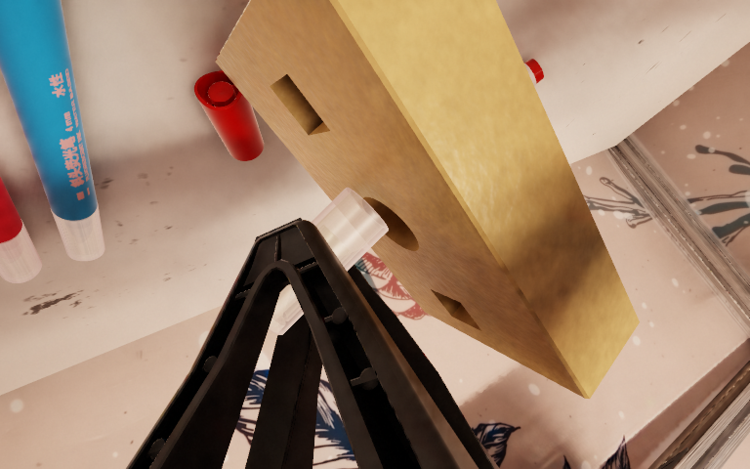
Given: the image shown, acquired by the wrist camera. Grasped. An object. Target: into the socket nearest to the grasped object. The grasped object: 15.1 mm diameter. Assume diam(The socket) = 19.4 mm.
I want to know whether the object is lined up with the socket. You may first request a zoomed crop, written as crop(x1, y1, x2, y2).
crop(250, 120, 490, 360)
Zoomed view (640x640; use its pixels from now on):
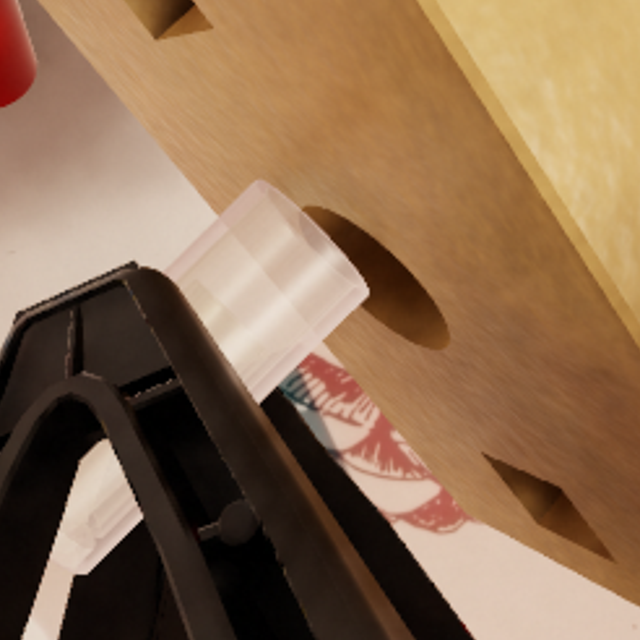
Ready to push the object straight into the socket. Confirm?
No. Swing the object's rear end 9° toward the viewer, pivoting on its leading end. Shift the object 6.9 mm to the right and 2.1 mm away from the viewer. Then push it straight in.
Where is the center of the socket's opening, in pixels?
(372, 279)
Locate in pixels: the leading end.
(313, 237)
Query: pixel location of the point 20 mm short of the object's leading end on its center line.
(160, 387)
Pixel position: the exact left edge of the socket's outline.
(299, 209)
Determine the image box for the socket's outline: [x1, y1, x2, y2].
[298, 205, 449, 349]
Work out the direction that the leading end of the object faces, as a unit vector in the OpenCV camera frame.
[0.70, -0.70, 0.10]
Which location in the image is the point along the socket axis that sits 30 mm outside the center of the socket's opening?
(152, 512)
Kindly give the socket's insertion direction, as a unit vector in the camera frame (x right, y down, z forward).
[0.67, -0.70, 0.25]
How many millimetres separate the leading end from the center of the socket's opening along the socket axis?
1.7 mm
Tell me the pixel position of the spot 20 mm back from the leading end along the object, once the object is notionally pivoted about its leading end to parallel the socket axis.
(163, 390)
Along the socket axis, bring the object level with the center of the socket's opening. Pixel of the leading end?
(325, 224)
